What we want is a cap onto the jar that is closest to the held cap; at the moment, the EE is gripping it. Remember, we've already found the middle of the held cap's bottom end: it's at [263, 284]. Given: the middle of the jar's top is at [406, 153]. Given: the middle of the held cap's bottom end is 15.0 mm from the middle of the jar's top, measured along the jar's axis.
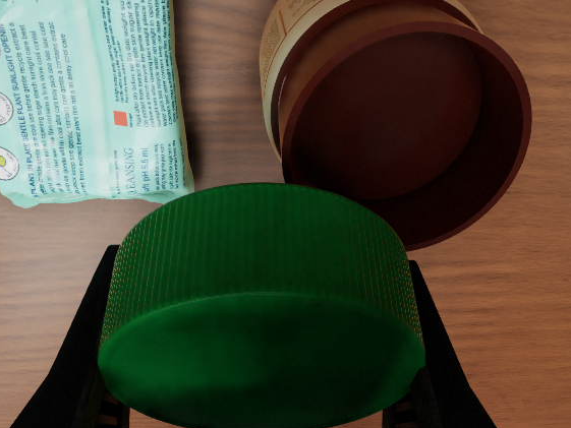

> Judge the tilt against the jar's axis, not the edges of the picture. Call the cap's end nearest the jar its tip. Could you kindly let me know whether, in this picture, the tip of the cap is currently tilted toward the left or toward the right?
The tip is tilted toward the right.

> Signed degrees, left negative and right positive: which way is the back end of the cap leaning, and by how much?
-6°

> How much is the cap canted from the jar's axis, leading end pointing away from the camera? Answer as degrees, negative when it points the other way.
-14

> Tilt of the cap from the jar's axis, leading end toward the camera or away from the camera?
Toward

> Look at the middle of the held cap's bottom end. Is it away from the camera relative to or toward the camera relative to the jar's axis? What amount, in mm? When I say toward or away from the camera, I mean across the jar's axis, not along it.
15.3 mm away

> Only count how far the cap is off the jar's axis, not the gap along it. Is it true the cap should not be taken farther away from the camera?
Yes

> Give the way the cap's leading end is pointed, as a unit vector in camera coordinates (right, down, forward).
[-0.03, -0.78, 0.63]

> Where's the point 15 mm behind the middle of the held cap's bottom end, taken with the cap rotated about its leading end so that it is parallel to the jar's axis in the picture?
[265, 329]

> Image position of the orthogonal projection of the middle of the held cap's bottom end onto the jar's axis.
[424, 184]

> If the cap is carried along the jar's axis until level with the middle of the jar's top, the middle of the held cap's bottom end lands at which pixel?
[261, 246]
